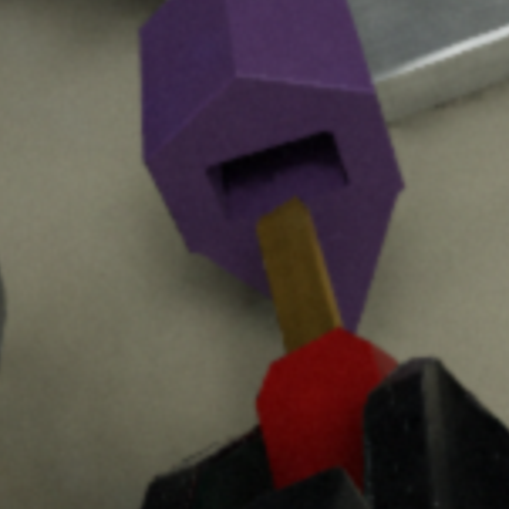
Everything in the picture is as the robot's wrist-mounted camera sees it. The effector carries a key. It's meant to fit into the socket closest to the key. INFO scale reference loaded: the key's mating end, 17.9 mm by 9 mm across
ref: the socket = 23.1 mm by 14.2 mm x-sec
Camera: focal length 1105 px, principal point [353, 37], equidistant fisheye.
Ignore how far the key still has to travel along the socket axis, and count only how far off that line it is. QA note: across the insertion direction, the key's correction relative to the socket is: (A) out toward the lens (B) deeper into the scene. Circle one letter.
B
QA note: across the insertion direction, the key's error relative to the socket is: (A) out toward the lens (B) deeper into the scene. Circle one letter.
A
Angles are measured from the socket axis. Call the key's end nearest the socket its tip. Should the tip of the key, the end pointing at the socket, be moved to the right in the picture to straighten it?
Yes
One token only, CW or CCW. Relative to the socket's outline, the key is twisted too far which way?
CCW
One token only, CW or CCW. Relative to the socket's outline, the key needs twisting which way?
CW
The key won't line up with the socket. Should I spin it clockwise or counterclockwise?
Spin it 19° clockwise.
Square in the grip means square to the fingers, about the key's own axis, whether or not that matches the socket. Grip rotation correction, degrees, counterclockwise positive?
-8°
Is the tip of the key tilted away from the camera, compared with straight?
No
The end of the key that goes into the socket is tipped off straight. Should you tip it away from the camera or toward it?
away
